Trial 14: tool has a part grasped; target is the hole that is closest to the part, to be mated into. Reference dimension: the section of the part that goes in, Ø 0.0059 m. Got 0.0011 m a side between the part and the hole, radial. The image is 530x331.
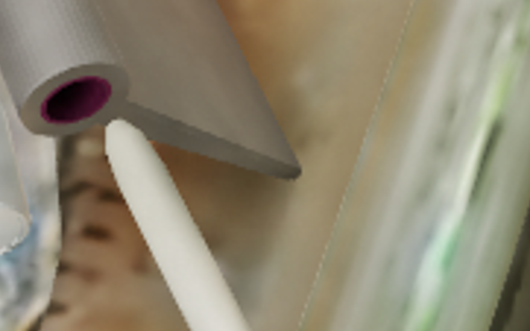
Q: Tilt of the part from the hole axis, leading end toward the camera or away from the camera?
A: toward
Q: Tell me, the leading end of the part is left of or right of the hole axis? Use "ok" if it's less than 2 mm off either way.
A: right
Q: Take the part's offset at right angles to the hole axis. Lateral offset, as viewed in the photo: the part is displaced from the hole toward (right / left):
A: Right
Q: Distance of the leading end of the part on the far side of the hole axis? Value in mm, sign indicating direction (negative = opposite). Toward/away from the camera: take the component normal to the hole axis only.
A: -1.8
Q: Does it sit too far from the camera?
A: No.
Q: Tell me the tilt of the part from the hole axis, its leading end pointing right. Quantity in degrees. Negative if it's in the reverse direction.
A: -3
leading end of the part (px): (114, 122)
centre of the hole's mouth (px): (76, 100)
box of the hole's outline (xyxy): [45, 79, 106, 121]
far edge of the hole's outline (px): (83, 116)
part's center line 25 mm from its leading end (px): (203, 296)
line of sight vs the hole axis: 57°
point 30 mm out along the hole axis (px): (165, 306)
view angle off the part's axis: 62°
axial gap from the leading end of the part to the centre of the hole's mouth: 6.1 mm
